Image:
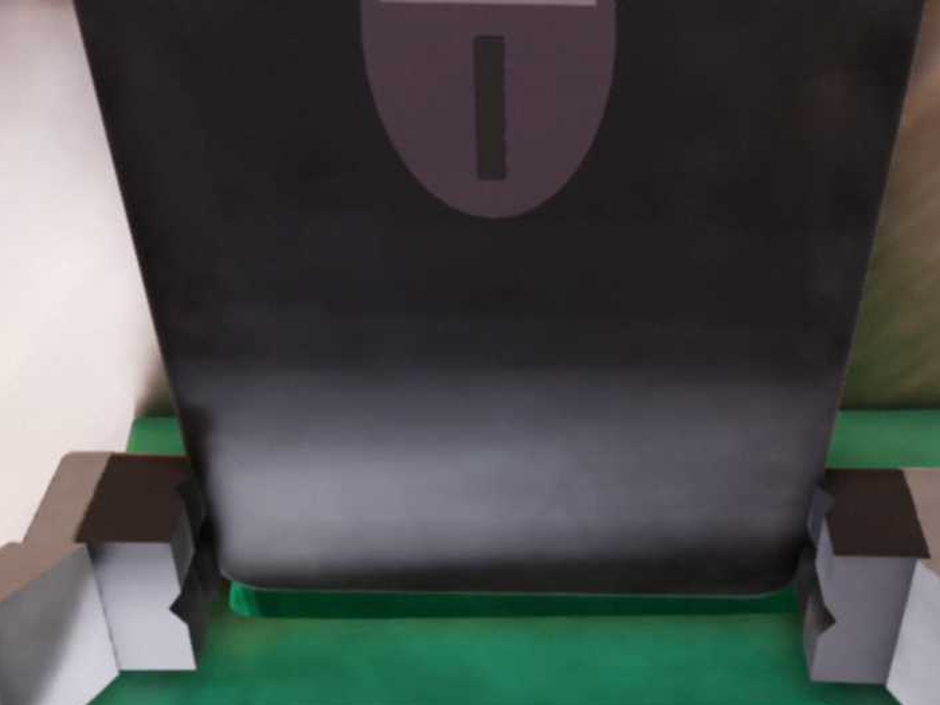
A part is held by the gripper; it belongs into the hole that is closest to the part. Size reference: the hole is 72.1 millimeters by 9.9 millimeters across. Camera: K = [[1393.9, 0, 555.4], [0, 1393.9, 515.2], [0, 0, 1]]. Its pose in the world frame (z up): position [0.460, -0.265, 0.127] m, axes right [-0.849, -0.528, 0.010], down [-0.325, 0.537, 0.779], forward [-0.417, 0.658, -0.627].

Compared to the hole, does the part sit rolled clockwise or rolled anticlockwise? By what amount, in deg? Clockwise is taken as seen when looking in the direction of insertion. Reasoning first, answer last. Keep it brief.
Across its leading end, its midline runs from (240, 583) to (779, 590)
Matched to the hole, that would run from (240, 587) to (778, 586)
So it's rolled about 1° clockwise
=> clockwise, 1°
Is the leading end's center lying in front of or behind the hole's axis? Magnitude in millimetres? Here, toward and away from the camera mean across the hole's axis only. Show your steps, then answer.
Leading end at (510, 586), hole at (530, 583)
Gap along the axis ≈ 5.1 mm
Pushed straight in, it lands at (511, 611)
Its miss has a component of 27.8 px toward the viewer
Scale that way ≈ 6.81 px/mm
Offset = 27.8 / 6.81 = 4.1 mm
=> in front, 4.1 mm
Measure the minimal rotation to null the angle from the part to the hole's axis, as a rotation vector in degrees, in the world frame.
[-4, -2, 1]
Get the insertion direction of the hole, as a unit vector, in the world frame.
[-0.53, 0.85, 0.00]
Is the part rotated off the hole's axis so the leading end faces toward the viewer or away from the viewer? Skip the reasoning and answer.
toward
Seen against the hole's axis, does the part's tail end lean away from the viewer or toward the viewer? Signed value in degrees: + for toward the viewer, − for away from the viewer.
-4
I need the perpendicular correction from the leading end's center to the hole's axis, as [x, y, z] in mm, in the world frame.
[-1.9, -1.2, -4.2]
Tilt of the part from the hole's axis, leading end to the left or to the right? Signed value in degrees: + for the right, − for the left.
-1
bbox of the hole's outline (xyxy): [229, 548, 826, 618]
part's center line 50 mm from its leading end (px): (502, 227)
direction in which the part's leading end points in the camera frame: [-0.01, 0.68, 0.73]
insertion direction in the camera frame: [0.00, 0.63, 0.78]
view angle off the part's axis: 40°
